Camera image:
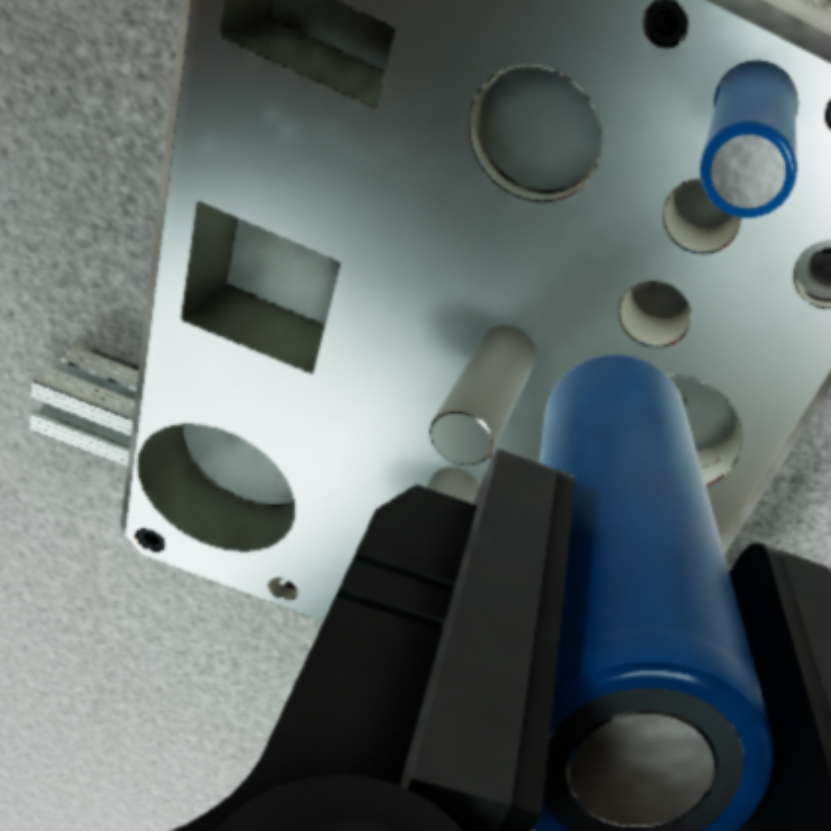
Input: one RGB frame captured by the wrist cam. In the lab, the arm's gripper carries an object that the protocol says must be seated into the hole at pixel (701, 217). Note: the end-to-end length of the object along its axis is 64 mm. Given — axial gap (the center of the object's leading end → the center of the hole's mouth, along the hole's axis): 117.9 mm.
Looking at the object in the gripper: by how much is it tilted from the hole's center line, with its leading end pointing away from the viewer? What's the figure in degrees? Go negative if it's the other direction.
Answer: 13

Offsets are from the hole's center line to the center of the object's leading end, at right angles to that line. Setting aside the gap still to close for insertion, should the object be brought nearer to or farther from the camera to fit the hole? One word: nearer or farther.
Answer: farther

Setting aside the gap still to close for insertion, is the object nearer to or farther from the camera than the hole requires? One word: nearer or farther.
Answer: nearer

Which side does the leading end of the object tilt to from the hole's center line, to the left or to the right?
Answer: Left

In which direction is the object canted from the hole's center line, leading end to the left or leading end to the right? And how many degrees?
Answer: Left, 8°

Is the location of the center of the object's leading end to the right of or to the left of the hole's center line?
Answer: Left

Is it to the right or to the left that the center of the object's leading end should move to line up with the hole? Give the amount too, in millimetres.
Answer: Right, 6 mm
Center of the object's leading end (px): [615, 418]
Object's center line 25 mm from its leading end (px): [622, 506]
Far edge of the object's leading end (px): [603, 480]
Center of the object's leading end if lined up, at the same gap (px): [640, 517]
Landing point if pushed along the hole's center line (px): [690, 150]
